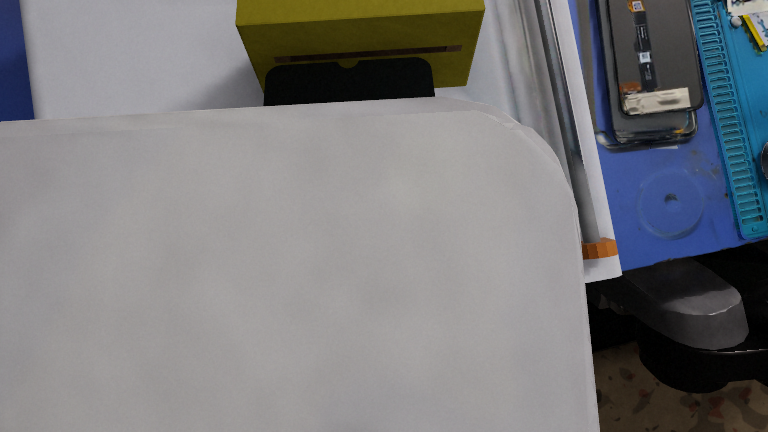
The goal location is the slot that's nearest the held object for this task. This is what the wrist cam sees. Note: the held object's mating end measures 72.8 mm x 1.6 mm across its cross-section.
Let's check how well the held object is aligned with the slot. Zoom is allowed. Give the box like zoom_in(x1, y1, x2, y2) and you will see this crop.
zoom_in(130, 0, 470, 340)
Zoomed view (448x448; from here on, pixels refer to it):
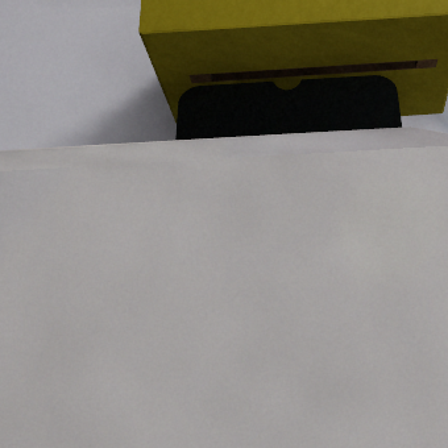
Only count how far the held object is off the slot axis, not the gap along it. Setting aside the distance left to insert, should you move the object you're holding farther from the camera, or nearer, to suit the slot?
Farther
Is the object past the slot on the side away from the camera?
No
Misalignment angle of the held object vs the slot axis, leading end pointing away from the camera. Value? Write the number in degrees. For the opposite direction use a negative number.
1
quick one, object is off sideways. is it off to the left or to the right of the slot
to the left
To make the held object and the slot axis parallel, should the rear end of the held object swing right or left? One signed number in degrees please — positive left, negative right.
-1
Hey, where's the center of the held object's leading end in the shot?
[287, 82]
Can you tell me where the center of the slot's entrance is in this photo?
[314, 71]
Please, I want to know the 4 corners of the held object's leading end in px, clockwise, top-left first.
[187, 86], [386, 74], [386, 77], [189, 89]
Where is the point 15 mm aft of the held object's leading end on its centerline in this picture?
[288, 117]
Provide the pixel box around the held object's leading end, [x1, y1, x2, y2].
[187, 74, 386, 89]
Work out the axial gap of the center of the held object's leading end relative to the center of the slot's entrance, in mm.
13
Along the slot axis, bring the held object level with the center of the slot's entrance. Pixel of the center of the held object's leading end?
[285, 53]
